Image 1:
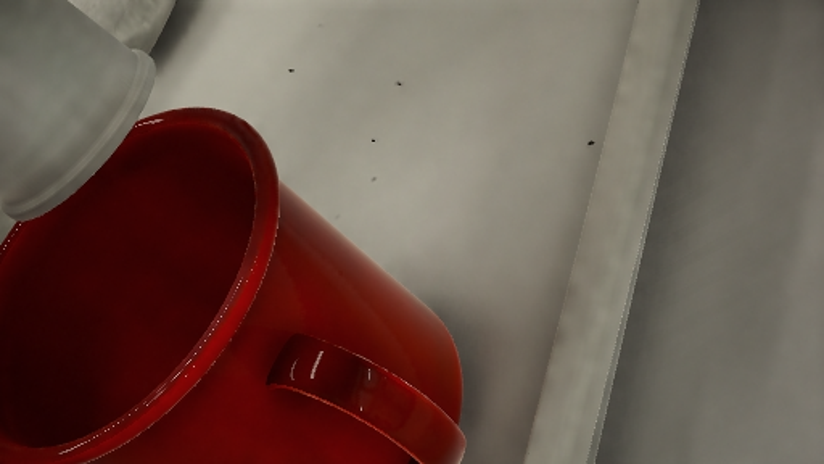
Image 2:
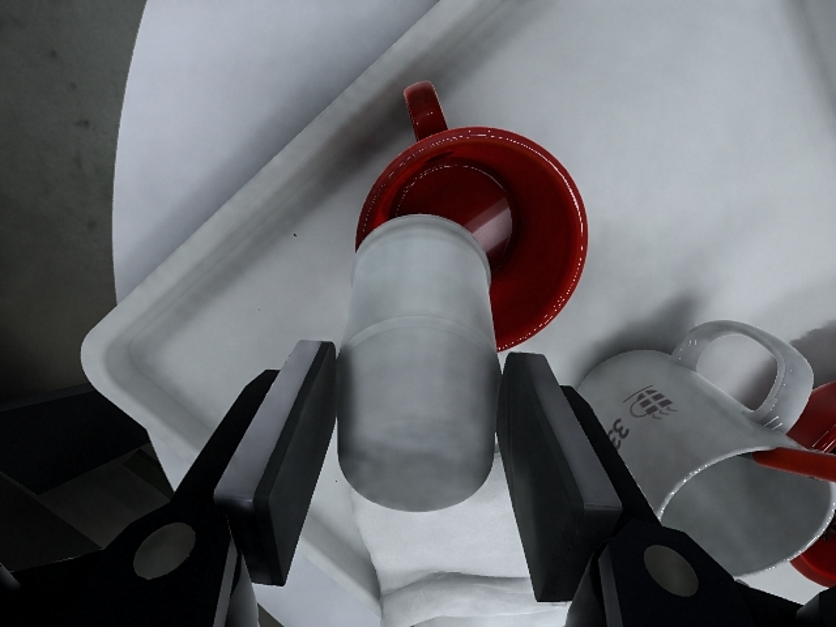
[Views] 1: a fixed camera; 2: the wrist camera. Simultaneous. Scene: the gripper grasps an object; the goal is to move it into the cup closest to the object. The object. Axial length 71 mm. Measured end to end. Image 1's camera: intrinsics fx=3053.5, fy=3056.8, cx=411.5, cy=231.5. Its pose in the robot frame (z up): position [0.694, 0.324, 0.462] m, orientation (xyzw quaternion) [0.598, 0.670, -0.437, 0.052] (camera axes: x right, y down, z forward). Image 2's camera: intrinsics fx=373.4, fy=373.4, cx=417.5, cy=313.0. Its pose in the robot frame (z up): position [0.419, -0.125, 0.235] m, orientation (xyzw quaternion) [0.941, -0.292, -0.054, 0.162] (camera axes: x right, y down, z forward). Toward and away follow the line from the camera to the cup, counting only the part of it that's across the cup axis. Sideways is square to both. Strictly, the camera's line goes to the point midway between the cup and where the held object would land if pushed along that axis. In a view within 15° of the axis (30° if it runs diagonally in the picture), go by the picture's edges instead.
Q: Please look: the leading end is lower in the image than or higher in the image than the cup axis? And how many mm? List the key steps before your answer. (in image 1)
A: Leading end at (82, 138), cup at (106, 280)
Gap along the axis ≈ 26.4 mm
Pushed straight in, it lands at (161, 204)
Its miss has a component of 93.8 px up in the image
Scale that way ≈ 4.58 px/mm
Offset = 93.8 / 4.58 = 20.5 mm
=> Higher, 20.5 mm

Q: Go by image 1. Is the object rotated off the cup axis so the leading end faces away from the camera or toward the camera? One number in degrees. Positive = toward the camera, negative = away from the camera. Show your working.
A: If it were straight, the object would be seen about 58° from end-on
It's seen about 72° from end-on
Its back end leans 72 - 58 = 14° away from the camera, so its leading end points toward the camera
=> 14

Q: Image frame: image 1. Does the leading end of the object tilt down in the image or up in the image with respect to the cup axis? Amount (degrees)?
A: Down, 2 deg

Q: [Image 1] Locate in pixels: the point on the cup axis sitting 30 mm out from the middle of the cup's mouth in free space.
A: (13, 207)

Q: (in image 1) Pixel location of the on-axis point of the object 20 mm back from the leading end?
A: (13, 79)

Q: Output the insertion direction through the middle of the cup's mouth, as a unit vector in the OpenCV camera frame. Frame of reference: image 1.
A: [0.59, 0.52, 0.61]

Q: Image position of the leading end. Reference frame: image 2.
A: (420, 280)

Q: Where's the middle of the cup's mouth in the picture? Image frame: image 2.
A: (472, 255)

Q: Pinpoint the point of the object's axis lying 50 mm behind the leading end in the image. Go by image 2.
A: (417, 391)

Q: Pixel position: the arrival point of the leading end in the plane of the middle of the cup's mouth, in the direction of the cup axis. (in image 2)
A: (420, 263)

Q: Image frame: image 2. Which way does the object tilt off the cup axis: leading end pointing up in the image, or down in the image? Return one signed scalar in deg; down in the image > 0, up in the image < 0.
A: -14

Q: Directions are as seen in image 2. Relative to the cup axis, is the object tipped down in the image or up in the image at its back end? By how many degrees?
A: Down, 14 deg

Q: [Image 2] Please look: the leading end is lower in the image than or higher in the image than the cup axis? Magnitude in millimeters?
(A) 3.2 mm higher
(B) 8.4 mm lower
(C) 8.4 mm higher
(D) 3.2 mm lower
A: D

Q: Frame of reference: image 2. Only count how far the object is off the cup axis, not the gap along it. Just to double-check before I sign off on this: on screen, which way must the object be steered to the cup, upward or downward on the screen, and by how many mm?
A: Upward, 3.2 mm
